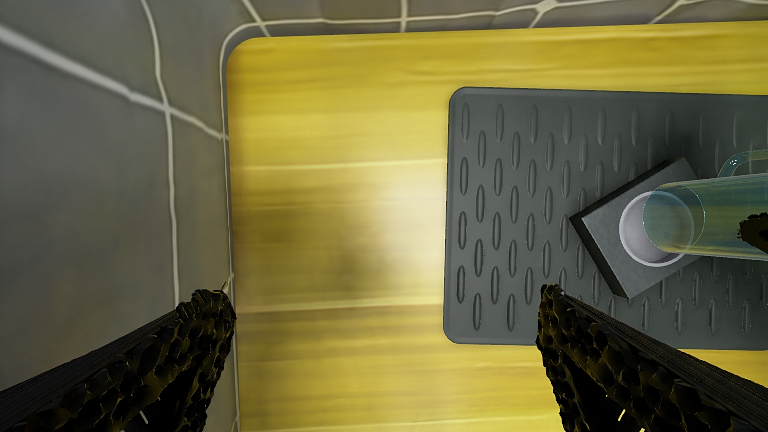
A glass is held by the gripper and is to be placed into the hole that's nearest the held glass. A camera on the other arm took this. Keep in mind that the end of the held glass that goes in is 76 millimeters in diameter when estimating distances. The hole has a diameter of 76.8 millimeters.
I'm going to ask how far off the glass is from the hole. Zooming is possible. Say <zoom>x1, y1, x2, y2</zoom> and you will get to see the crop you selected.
<zoom>558, 120, 768, 330</zoom>
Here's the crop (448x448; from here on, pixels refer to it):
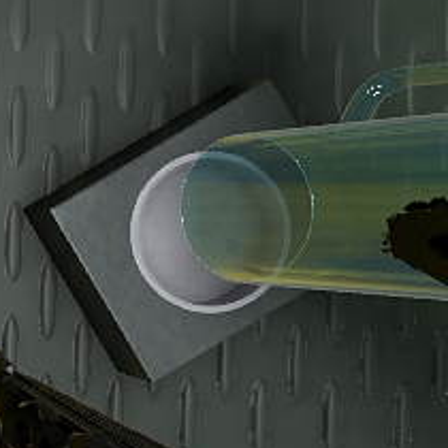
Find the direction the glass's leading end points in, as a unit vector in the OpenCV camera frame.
[-0.11, 0.01, 0.99]
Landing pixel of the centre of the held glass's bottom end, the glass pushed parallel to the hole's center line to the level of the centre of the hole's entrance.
(234, 208)
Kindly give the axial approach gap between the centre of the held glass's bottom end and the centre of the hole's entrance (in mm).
7.4 mm
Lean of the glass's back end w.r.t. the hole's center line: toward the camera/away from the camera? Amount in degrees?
Away, 6°
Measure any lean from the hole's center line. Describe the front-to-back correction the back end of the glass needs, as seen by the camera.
Leaning toward the camera
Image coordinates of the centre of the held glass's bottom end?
(246, 208)
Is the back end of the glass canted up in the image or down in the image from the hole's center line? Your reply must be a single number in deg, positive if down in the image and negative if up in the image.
-1
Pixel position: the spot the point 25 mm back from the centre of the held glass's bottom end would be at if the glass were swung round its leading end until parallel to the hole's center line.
(293, 209)
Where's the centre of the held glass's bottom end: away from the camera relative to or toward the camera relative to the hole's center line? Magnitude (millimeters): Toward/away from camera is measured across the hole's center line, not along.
Away, 11.9 mm
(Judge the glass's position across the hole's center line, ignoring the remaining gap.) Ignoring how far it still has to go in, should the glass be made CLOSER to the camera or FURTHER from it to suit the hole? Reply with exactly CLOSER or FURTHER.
CLOSER
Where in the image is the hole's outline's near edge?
(137, 229)
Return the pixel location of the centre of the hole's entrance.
(210, 232)
